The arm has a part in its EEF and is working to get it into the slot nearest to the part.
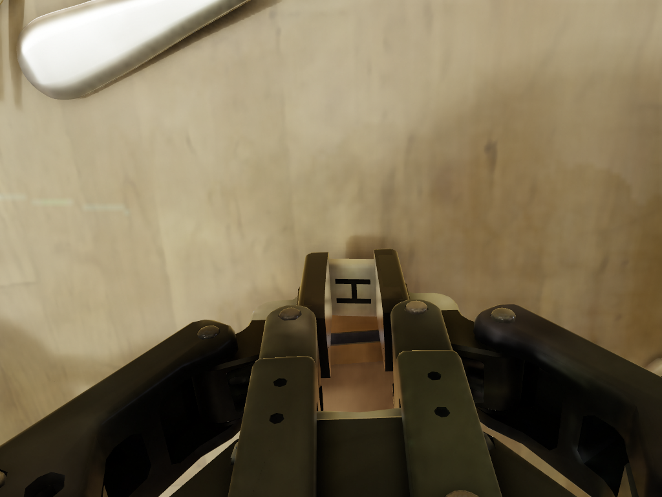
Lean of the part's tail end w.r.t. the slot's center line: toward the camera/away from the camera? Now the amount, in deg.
toward, 1 degree
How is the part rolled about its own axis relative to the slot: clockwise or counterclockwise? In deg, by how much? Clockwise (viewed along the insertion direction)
clockwise, 11 degrees
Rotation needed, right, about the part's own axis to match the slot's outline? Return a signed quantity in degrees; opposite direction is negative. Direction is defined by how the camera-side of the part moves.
11
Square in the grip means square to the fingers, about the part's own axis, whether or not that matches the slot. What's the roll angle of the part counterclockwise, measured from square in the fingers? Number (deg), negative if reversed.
-8
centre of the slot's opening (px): (357, 337)
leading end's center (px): (354, 313)
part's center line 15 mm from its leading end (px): (352, 273)
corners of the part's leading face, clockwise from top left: (327, 309), (384, 310), (383, 318), (325, 316)
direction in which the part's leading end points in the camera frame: [0.06, 0.91, 0.42]
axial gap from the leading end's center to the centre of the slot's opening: 9 mm
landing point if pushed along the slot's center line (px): (355, 336)
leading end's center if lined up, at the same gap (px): (356, 314)
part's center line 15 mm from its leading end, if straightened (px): (352, 272)
